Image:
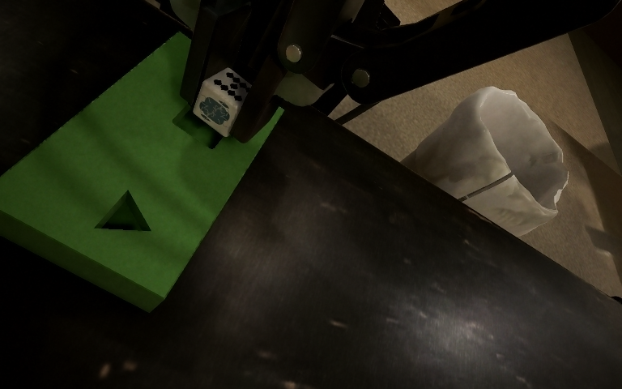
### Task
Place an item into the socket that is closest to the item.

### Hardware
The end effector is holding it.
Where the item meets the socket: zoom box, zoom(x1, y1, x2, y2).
zoom(130, 30, 280, 180)
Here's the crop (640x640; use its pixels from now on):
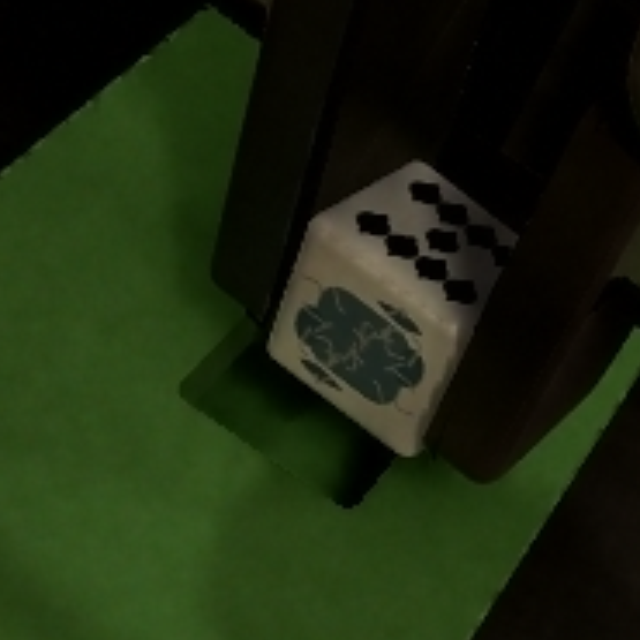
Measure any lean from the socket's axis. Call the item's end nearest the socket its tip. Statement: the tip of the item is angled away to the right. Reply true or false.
true
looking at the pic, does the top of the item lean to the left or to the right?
left
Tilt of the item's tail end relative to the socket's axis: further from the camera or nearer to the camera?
further
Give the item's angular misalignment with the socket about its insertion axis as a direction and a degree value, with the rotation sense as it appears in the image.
clockwise 8.7 deg
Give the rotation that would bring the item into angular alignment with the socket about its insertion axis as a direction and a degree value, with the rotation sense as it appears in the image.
anticlockwise 8.7 deg
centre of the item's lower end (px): (385, 373)
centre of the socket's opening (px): (316, 392)
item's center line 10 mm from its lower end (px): (419, 292)
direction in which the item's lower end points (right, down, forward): [-0.47, 0.54, 0.70]
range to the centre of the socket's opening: 14.8 cm
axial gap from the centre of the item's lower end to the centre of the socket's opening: 7.0 mm
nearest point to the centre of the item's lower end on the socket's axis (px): (337, 348)
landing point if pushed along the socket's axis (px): (362, 415)
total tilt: 9.2°
